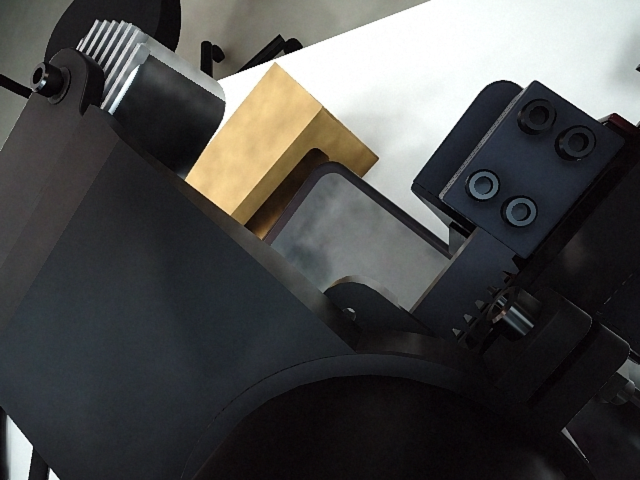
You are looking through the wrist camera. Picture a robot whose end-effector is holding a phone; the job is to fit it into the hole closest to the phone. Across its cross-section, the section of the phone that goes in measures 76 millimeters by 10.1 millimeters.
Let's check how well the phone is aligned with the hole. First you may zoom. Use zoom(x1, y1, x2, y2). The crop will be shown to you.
zoom(160, 80, 460, 380)
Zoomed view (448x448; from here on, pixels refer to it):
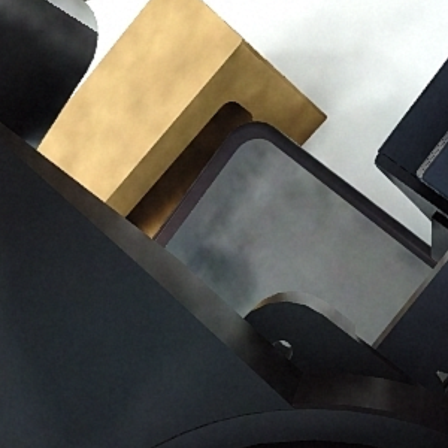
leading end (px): (178, 212)
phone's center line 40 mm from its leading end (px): (266, 295)
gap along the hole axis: 7.5 mm
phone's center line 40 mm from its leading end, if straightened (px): (246, 304)
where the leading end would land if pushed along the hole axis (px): (166, 197)
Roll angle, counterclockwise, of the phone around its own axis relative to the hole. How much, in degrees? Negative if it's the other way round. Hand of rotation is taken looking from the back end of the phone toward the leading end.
0
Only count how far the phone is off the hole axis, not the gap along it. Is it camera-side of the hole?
Yes.
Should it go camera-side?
No.
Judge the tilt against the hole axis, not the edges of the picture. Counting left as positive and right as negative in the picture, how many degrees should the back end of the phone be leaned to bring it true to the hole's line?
9°
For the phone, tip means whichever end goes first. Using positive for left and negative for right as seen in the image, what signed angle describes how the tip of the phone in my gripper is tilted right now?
9°
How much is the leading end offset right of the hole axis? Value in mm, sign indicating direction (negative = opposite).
4.2
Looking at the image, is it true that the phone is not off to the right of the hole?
No
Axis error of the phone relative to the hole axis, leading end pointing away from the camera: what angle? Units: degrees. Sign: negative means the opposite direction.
-5
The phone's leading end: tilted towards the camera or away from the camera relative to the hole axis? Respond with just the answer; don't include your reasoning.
towards
